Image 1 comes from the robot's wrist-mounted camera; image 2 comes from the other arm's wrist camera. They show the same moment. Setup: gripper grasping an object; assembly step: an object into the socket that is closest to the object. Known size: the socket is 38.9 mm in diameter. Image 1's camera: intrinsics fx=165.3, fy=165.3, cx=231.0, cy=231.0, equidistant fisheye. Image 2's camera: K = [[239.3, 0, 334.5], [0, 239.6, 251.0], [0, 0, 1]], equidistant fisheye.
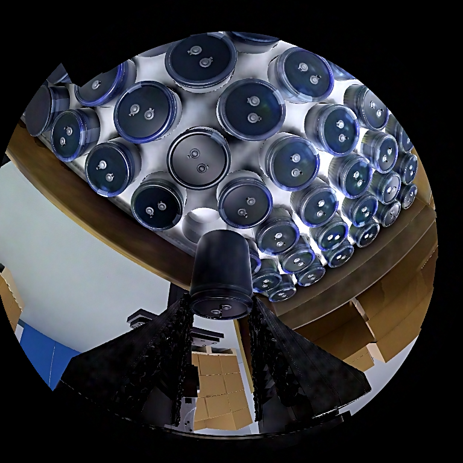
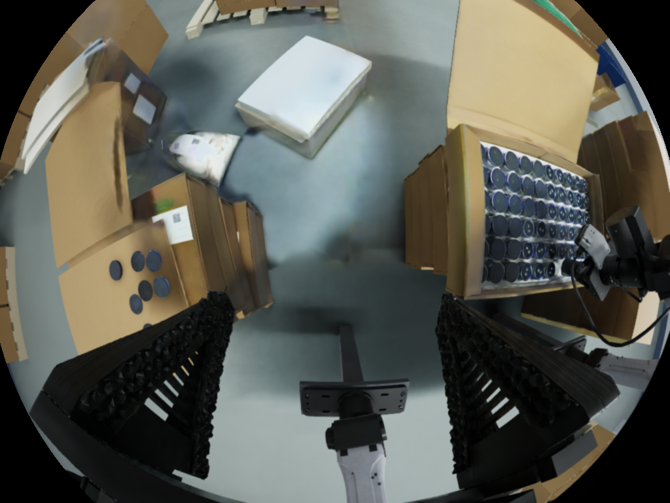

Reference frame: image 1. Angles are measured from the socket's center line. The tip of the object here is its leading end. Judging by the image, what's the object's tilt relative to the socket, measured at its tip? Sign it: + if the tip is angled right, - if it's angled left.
5.4°

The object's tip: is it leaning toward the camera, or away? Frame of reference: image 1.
toward

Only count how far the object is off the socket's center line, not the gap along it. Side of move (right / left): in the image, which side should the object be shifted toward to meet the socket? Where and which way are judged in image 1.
Left

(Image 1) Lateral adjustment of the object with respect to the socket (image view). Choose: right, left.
Left
